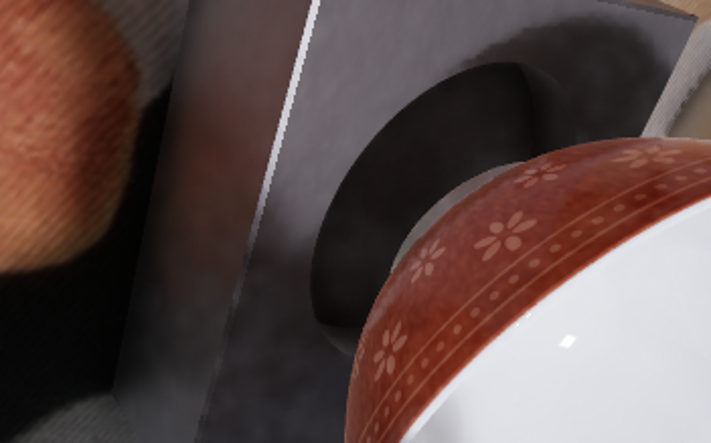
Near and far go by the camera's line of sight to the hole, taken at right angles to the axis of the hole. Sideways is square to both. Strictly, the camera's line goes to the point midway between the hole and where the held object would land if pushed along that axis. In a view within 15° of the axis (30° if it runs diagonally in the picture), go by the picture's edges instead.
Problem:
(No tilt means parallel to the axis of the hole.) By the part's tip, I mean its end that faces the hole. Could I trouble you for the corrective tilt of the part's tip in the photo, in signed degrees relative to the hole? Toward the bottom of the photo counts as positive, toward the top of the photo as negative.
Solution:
+10°
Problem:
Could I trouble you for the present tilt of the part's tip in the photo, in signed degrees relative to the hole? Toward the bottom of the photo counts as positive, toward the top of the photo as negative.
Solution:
-10°
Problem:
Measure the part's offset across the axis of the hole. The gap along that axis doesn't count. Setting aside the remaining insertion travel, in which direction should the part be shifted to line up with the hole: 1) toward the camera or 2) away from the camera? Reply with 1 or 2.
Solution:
1
